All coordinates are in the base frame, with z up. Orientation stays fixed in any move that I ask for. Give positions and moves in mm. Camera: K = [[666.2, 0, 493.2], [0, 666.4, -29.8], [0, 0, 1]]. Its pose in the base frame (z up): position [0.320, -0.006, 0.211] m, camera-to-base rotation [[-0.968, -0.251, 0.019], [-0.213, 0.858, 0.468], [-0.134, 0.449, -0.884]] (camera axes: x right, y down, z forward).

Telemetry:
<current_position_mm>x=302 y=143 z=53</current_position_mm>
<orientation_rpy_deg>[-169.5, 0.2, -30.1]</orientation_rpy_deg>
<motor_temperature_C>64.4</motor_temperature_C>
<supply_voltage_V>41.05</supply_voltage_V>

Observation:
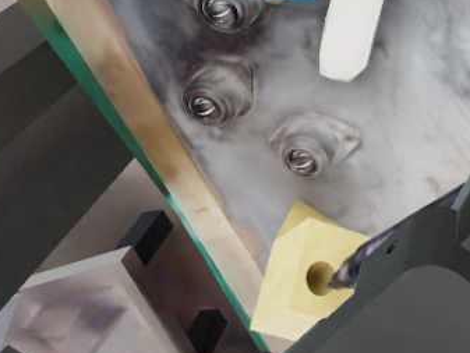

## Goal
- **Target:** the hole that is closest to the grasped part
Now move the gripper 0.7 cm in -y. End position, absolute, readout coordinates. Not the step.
x=302 y=136 z=53
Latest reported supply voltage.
41.05 V
